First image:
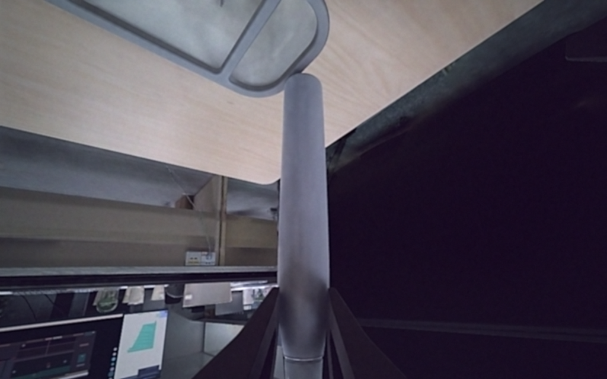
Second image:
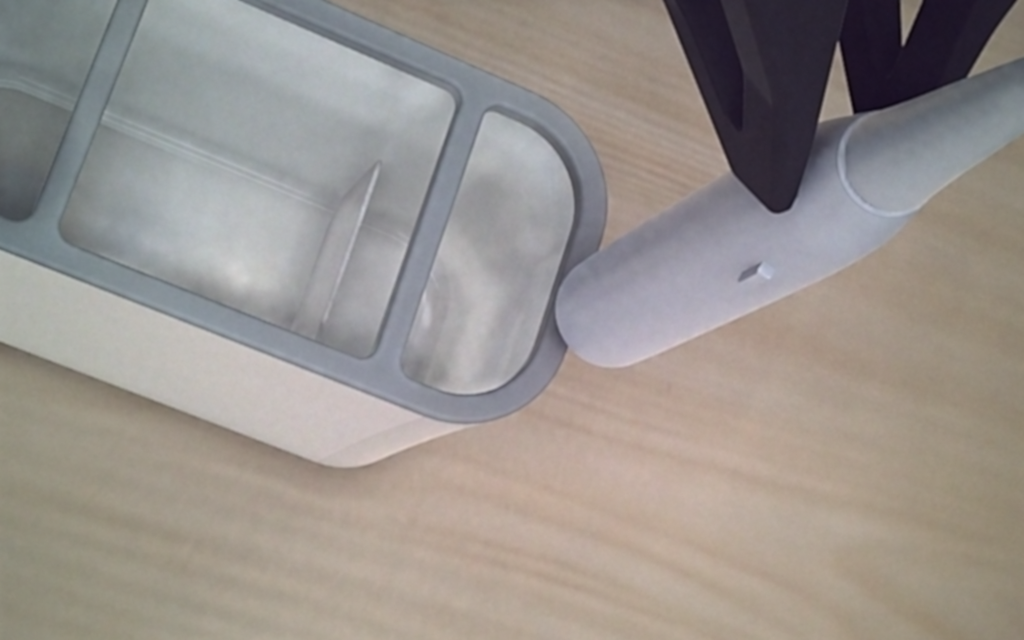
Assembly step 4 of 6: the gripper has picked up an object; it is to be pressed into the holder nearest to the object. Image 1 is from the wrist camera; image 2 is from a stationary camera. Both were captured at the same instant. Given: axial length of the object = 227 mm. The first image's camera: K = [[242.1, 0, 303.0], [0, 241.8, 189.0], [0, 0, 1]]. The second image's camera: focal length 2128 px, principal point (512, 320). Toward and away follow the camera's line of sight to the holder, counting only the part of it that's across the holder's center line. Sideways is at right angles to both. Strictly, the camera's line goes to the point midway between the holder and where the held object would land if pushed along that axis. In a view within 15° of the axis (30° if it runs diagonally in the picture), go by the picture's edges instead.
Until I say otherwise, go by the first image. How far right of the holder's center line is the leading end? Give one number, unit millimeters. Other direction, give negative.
15.5
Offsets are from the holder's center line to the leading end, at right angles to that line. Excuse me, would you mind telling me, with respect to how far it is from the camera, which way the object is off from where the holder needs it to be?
Too far from the camera
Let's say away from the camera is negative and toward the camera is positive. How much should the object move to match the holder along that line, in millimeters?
+19.8 mm
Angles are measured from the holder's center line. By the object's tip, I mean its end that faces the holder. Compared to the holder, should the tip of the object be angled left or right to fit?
Left.
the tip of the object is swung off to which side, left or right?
right
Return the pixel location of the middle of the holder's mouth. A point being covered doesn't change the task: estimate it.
(275, 56)
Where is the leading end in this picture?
(303, 87)
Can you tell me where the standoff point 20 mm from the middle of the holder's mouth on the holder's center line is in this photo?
(276, 82)
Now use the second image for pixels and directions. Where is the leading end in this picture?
(607, 312)
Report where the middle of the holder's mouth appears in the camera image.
(503, 257)
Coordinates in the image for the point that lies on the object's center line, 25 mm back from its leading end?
(643, 294)
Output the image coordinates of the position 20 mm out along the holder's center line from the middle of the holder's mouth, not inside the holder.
(534, 237)
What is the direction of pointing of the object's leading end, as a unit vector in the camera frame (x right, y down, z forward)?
[-0.25, 0.15, 0.96]
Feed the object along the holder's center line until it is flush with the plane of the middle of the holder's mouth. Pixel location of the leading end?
(598, 317)
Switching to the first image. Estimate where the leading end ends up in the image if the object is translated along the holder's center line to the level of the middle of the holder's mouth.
(302, 81)
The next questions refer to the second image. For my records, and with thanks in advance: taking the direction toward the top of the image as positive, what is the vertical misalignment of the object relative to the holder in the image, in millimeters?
-21.6 mm
